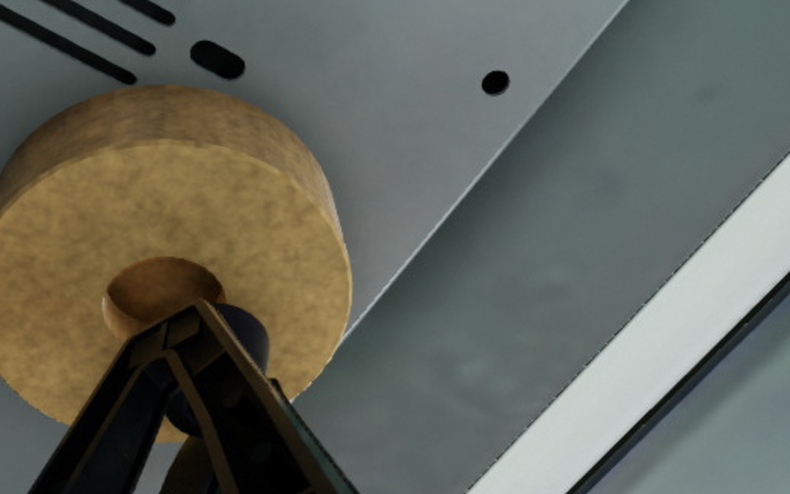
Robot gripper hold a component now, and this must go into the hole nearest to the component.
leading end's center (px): (210, 347)
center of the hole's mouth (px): (164, 307)
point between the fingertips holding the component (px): (209, 367)
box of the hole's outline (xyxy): [102, 256, 226, 355]
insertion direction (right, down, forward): [-0.10, -0.50, 0.86]
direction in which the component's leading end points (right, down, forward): [-0.08, -0.52, 0.85]
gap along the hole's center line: 7.1 mm
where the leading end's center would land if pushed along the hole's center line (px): (208, 318)

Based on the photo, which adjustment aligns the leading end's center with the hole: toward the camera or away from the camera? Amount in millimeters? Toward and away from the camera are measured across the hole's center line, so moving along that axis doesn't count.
2.6 mm toward

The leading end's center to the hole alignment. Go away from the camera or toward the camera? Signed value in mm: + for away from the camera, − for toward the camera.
-2.6

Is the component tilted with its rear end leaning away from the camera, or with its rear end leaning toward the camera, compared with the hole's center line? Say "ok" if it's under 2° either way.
ok
